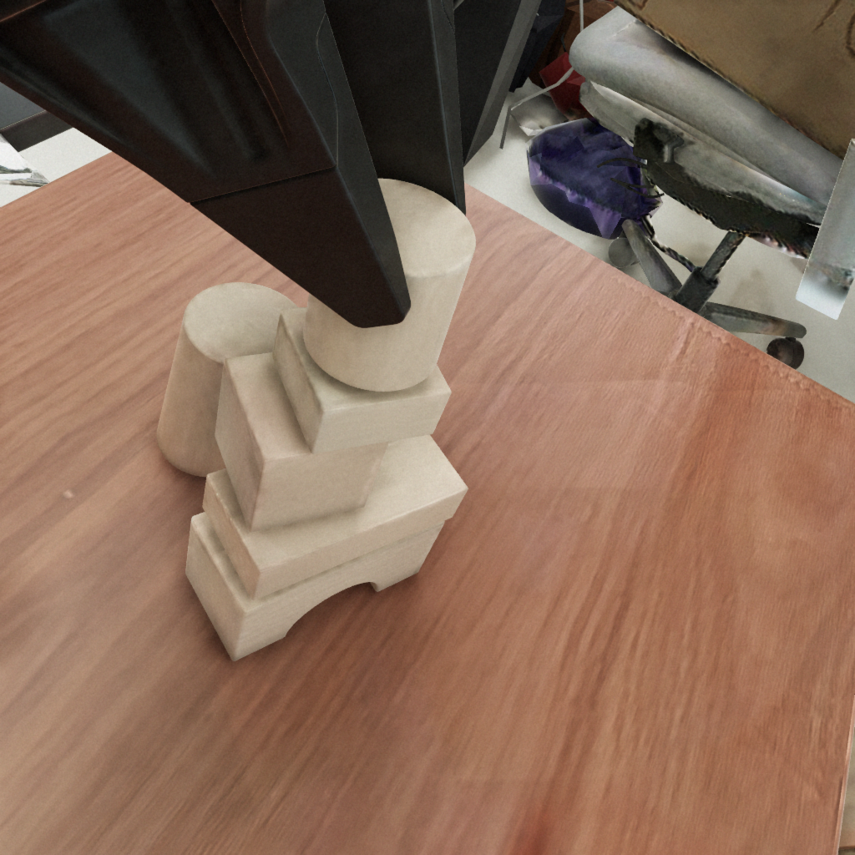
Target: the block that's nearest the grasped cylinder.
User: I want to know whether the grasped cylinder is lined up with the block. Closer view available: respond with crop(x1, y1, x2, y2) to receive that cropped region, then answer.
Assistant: crop(180, 140, 500, 460)
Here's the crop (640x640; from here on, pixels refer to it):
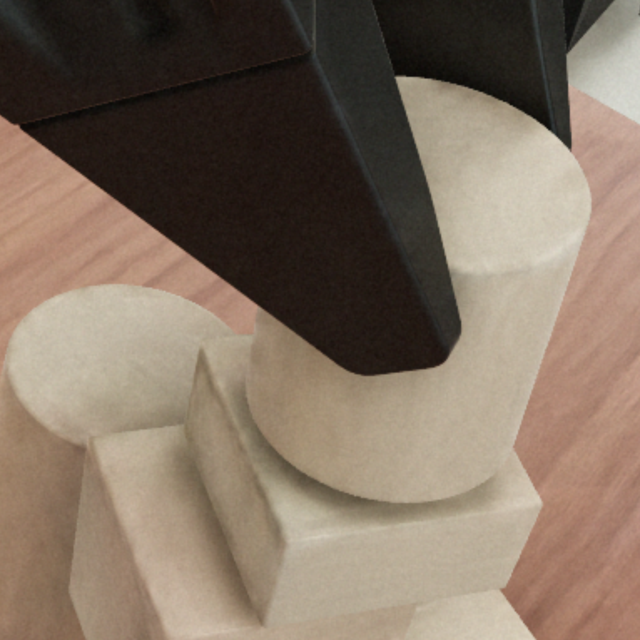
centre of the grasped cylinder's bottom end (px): [382, 403]
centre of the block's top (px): [371, 419]
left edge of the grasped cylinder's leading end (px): [249, 364]
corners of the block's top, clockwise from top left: [198, 334], [445, 315], [547, 504], [285, 541]
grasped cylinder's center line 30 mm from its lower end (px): [442, 170]
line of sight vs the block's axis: 46 deg
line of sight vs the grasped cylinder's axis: 47 deg
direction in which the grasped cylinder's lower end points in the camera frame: [-0.23, 0.64, 0.73]
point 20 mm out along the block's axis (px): [416, 277]
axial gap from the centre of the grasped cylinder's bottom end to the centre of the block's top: 0.24 cm
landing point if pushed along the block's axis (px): [377, 419]
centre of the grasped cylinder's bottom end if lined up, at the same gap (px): [376, 403]
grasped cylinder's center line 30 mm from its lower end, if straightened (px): [455, 175]

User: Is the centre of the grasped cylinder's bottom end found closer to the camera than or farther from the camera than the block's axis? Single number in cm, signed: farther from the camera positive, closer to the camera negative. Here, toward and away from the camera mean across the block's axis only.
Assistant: 0.03

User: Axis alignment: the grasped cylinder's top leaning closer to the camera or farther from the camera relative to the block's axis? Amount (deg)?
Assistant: 0 deg

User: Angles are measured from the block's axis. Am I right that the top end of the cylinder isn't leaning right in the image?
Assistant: Yes

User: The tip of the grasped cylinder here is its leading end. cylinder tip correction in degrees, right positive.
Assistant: -3
